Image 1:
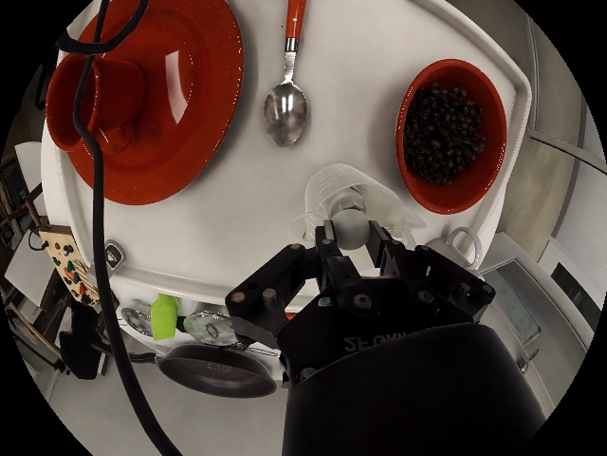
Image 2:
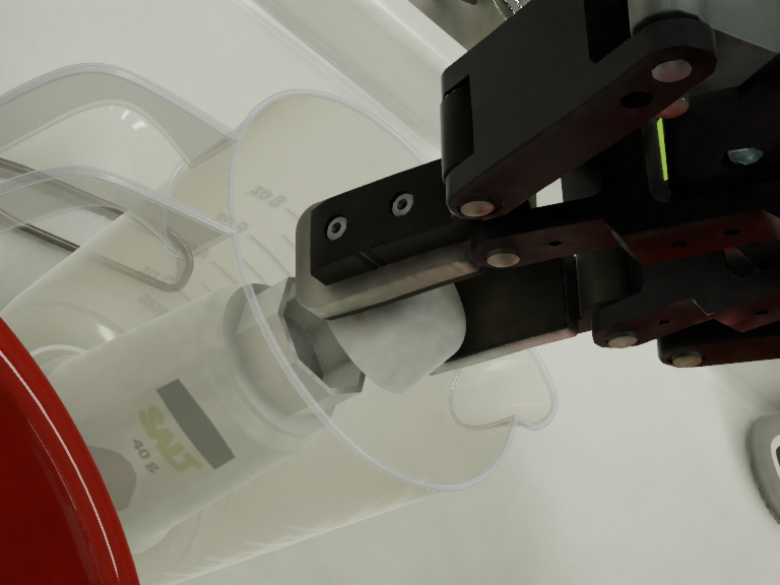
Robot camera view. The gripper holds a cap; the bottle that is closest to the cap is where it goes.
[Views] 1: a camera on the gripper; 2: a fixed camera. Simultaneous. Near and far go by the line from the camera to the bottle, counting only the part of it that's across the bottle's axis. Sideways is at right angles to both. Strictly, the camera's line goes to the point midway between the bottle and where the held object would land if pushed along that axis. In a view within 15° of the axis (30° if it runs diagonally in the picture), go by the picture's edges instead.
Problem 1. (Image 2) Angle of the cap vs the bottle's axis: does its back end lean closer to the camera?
no
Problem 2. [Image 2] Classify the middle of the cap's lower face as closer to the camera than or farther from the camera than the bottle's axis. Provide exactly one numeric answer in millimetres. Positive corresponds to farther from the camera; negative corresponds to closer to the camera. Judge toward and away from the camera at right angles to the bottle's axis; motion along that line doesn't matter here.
4.8
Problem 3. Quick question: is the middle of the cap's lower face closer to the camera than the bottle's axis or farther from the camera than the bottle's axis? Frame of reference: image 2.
farther
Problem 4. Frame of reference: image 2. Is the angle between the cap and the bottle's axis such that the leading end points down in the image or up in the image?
down
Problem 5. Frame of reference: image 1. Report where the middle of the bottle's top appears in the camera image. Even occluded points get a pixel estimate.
(352, 219)
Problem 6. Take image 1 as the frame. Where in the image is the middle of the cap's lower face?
(348, 225)
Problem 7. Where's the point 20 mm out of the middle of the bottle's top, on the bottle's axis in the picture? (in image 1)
(359, 232)
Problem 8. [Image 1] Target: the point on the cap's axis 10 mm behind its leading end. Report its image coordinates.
(350, 233)
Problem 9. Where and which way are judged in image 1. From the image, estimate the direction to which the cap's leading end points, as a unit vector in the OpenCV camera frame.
[0.03, -0.65, 0.76]
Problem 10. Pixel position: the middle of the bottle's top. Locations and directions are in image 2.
(325, 334)
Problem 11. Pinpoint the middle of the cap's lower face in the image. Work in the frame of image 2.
(363, 321)
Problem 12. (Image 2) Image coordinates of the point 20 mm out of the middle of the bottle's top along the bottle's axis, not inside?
(403, 293)
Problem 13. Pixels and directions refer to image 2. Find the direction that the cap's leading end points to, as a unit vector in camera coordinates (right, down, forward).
[-0.79, 0.50, 0.35]
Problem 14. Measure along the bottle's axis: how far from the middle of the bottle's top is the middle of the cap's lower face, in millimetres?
6.2 mm
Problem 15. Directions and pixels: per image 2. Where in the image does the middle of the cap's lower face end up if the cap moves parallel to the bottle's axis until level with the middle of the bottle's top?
(340, 334)
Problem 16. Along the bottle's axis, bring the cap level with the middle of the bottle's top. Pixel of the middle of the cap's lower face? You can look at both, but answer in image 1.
(346, 221)
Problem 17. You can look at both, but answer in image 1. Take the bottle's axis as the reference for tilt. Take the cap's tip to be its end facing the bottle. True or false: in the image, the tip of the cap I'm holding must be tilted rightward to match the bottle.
False
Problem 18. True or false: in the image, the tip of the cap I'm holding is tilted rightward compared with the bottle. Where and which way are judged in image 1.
True
